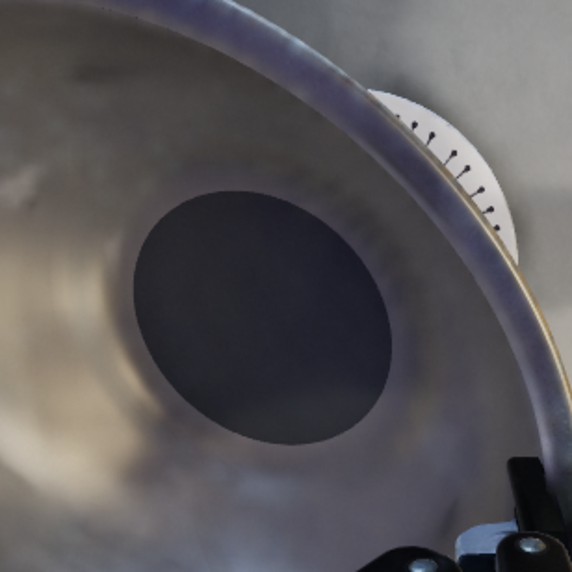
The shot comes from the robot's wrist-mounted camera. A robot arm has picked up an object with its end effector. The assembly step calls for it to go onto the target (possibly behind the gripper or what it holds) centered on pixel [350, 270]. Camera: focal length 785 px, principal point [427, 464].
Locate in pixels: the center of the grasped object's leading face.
[261, 329]
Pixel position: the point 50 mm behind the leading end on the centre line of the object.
[182, 417]
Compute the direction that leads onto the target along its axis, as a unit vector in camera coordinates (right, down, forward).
[0.06, -0.29, 0.95]
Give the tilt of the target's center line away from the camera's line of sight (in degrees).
9.6 degrees
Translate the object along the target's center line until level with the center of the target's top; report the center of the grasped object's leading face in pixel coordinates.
[279, 320]
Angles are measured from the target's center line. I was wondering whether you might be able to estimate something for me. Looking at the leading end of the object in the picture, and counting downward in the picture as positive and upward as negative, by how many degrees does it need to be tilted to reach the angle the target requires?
+18.0°
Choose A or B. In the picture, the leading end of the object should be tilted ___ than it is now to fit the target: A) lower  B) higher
A
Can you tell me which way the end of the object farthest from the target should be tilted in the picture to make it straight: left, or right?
Right
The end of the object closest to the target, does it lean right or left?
It leans right.
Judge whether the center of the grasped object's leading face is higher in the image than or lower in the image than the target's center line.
lower
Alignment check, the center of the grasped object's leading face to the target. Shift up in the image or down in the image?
up
